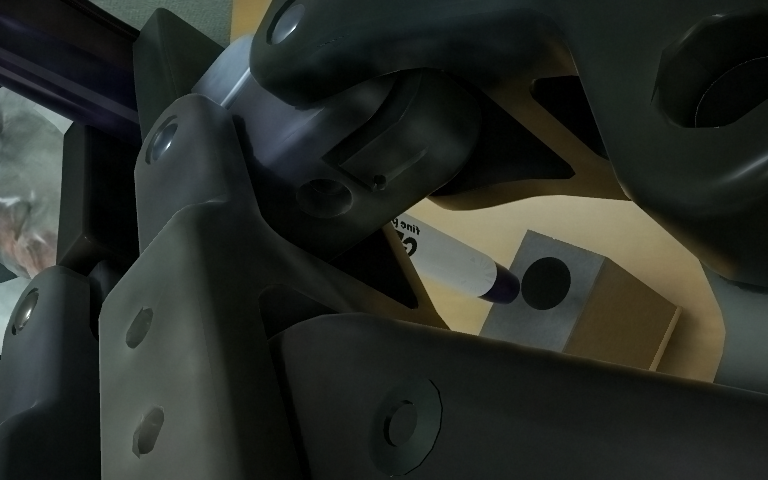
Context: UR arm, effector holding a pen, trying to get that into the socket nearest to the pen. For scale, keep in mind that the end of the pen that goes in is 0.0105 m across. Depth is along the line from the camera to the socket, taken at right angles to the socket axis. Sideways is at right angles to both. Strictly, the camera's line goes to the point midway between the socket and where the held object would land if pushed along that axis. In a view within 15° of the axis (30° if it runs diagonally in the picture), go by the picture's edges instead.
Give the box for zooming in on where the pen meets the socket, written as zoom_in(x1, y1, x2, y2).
zoom_in(400, 210, 600, 410)
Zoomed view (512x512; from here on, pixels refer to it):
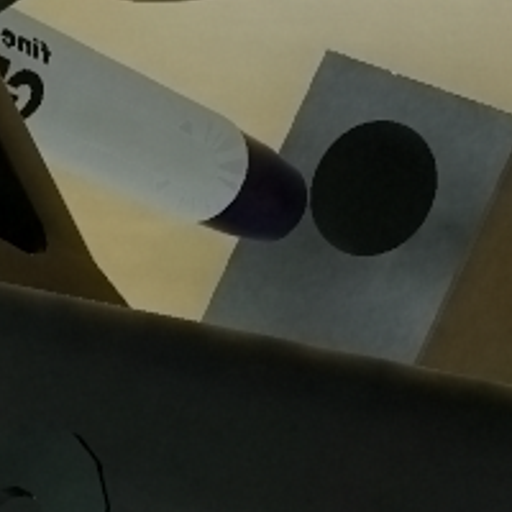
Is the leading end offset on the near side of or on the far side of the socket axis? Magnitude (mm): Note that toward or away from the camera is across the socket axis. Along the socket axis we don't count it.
Far side, 2 mm
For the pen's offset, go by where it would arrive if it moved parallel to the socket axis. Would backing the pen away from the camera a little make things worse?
Yes
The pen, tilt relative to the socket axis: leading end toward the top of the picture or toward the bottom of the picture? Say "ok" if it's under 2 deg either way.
ok
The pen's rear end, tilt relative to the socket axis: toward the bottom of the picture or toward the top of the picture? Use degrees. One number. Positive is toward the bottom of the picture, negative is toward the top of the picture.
1
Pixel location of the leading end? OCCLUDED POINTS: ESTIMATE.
(281, 206)
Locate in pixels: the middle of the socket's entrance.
(372, 187)
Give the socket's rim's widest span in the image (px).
142 px
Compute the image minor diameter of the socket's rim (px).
120 px
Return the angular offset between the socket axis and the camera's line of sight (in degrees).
33 deg
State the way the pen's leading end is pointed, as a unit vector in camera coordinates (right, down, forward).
[0.63, 0.30, 0.71]
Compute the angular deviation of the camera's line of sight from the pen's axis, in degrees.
35 deg
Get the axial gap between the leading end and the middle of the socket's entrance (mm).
9 mm
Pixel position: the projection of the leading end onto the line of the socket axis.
(325, 160)
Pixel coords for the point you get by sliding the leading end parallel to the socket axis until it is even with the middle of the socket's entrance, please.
(328, 231)
